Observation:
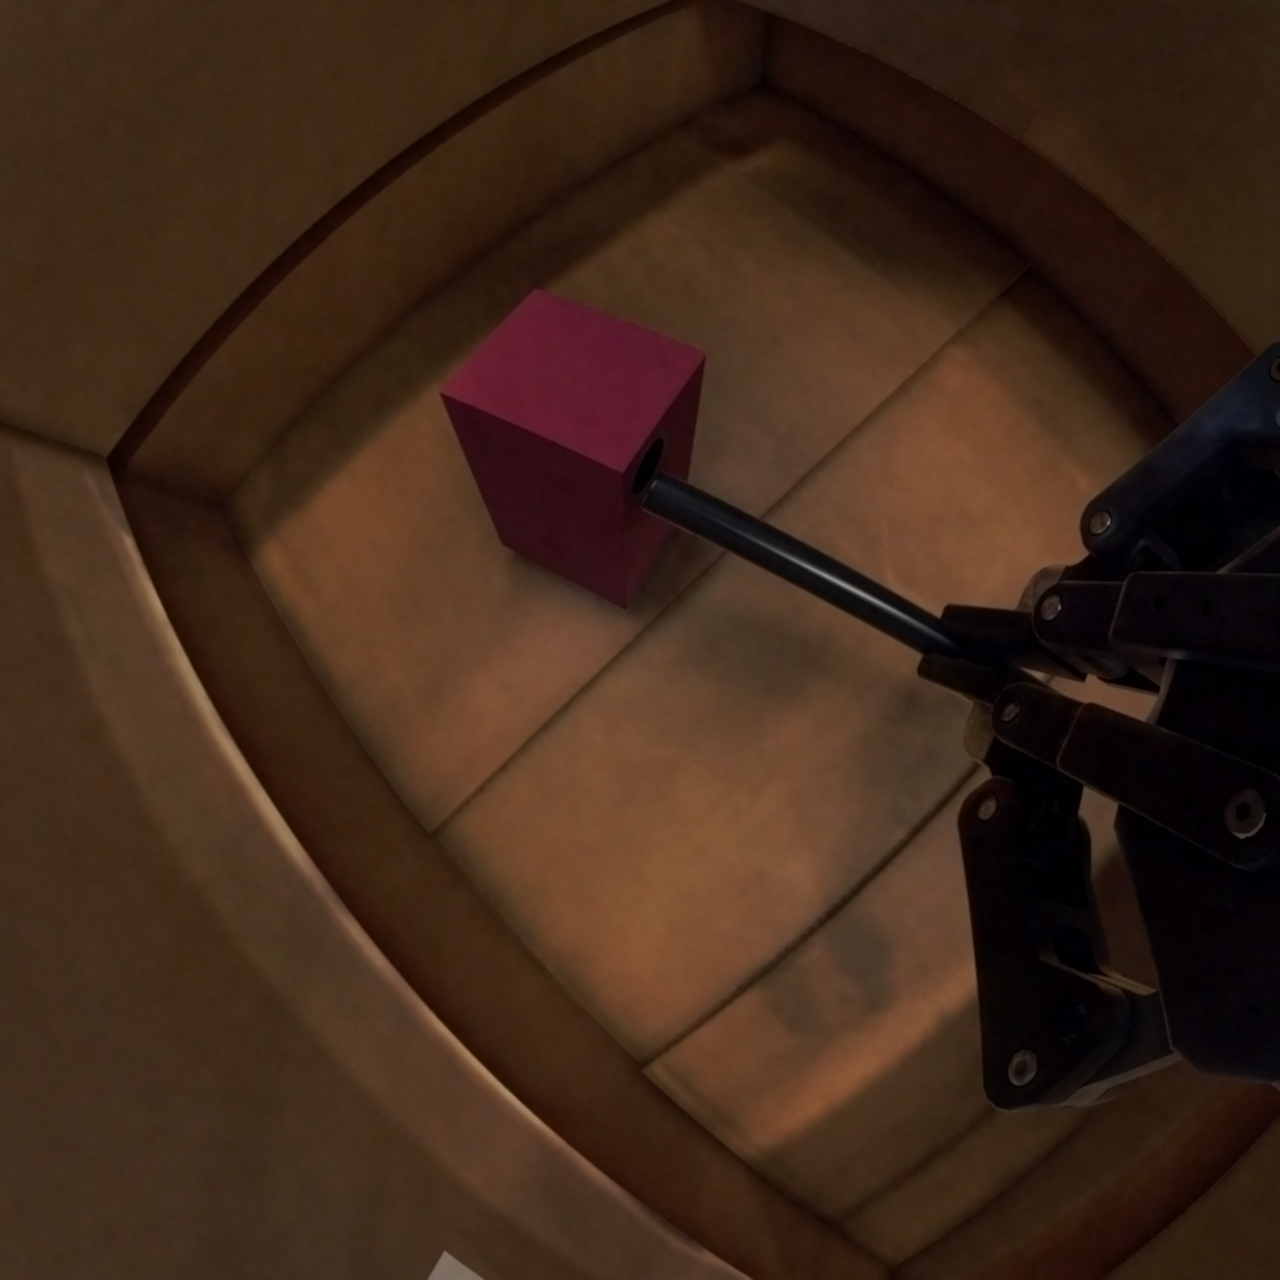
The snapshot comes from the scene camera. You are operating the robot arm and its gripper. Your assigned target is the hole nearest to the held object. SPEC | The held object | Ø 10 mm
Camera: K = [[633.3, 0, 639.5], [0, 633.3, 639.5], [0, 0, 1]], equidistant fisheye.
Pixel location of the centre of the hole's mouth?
(648, 466)
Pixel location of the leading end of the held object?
(649, 488)
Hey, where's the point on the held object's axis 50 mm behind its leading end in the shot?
(842, 587)
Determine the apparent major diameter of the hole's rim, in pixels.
64 px
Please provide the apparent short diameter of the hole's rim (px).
16 px
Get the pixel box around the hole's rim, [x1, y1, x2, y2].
[632, 437, 663, 495]
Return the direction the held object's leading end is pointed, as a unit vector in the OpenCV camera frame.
[-0.90, -0.43, -0.05]
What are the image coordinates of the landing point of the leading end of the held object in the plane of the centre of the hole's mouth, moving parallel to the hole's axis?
(639, 483)
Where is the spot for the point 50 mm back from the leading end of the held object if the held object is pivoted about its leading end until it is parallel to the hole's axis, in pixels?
(850, 591)
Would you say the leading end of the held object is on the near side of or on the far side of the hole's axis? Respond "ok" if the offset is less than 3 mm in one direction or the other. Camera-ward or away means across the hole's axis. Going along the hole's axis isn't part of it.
ok
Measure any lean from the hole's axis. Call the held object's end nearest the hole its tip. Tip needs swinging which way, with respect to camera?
Away from the camera.
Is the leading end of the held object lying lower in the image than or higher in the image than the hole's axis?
lower
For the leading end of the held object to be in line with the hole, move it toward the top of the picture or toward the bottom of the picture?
up
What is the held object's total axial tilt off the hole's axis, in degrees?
11.2°
